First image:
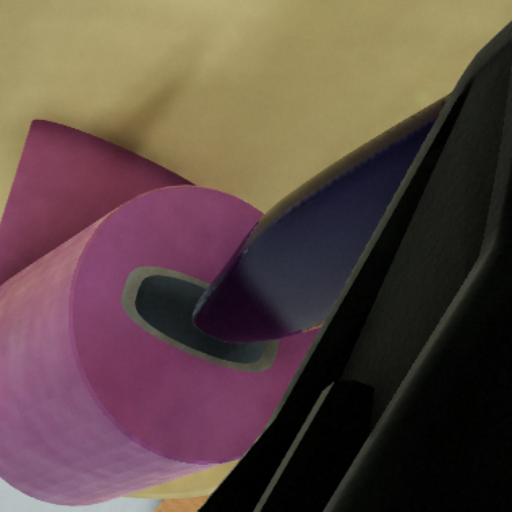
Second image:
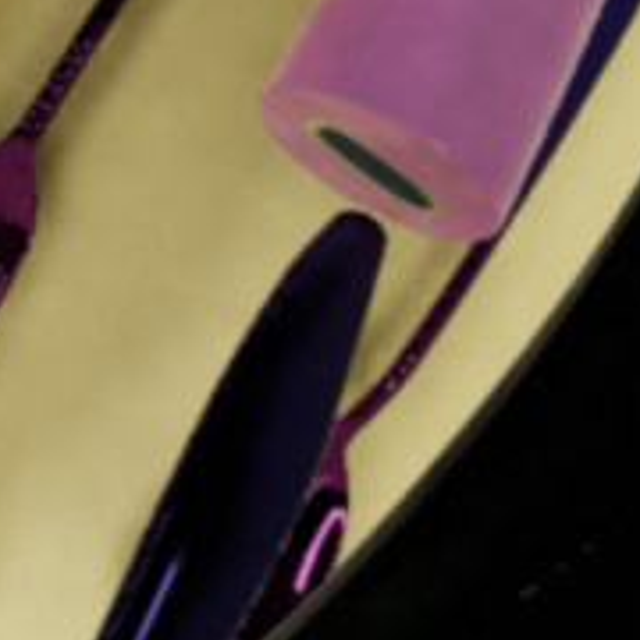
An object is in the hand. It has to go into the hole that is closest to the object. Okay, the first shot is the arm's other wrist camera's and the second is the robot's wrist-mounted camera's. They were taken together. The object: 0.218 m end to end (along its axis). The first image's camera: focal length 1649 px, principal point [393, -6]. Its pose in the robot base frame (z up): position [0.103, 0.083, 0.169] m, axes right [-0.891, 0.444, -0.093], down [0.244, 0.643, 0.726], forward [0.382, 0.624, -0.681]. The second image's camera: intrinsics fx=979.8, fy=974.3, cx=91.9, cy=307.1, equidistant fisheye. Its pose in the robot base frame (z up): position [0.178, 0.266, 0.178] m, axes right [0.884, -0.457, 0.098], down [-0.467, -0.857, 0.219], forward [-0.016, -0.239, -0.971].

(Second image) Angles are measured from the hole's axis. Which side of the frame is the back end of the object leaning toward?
Right
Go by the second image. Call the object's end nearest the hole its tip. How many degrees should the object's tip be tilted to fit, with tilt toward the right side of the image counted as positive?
5°
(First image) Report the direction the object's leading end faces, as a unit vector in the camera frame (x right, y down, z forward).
[-0.46, 0.39, 0.80]
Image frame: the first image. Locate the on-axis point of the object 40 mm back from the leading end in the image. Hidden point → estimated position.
[351, 240]
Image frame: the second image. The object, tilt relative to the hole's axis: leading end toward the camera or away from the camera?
Toward
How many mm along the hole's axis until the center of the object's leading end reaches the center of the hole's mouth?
7 mm
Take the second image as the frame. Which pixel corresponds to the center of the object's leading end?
[367, 213]
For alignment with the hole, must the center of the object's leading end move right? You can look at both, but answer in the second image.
No
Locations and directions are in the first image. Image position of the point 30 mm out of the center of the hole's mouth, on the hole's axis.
[314, 265]
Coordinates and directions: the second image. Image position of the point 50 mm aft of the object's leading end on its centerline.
[200, 564]
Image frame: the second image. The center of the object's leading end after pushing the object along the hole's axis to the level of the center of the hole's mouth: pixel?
[391, 170]
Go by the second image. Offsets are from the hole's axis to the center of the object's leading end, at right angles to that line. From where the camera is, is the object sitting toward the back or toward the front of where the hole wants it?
front
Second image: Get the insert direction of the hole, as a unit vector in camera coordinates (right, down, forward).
[0.51, -0.85, 0.08]
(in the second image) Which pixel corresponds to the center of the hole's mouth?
[376, 169]
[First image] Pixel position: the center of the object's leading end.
[214, 326]
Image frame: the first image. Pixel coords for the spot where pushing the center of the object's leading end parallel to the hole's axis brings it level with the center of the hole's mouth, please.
[191, 337]
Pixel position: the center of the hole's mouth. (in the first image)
[202, 319]
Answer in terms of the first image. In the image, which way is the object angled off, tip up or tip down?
Tip down
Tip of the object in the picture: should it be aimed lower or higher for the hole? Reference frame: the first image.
higher
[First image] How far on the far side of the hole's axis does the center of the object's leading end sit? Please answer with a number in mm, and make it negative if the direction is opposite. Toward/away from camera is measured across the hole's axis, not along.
-3
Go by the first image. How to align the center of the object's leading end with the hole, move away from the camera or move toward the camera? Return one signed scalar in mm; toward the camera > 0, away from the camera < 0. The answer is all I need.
-3
